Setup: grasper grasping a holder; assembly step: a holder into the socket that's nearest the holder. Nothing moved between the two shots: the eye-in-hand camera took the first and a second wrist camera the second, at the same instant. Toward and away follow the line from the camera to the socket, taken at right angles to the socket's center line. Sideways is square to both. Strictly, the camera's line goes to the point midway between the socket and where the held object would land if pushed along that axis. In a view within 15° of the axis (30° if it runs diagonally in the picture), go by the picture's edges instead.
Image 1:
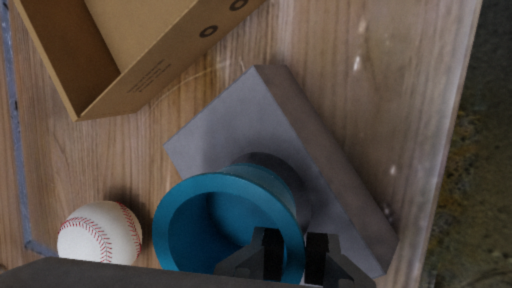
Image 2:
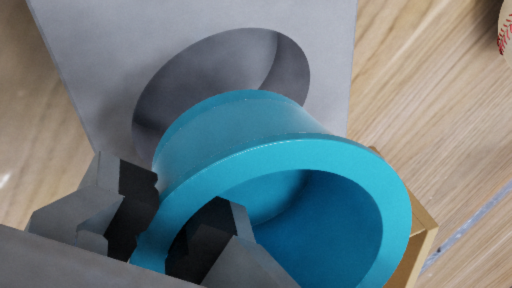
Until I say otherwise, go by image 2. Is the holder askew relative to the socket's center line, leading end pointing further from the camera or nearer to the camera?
Further
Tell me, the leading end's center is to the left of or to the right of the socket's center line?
Left
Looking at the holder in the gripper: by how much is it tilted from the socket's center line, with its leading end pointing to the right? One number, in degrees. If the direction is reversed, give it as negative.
5
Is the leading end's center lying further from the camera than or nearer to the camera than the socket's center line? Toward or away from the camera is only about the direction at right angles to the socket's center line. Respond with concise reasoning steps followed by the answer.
Image 2: leading end at x=238, y=165, socket at x=225, y=109
Image 1: leading end at x=248, y=207, socket at x=262, y=202
Let g be the gap along the axis, d the offset away from image 2's camera, and s the offset to the right in image 2
s ≈ -5.7 mm
In image 2 it looks 16.9 mm out along the axis: 0.75 g + 0.66 d + 0.01 s = 16.9
In image 1 it looks -2.1 mm across the axis (down is positive): -0.98 d + 0.21 s = -2.1
Solving: g = 21.8 mm, d = 0.9 mm
Answer: Further
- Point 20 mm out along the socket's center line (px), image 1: x=246, y=213
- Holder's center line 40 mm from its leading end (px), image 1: x=226, y=246
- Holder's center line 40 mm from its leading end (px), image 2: x=274, y=254
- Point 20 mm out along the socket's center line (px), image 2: x=250, y=150
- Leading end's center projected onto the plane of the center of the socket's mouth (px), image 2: x=212, y=120
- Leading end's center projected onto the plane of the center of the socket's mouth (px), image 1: x=266, y=195
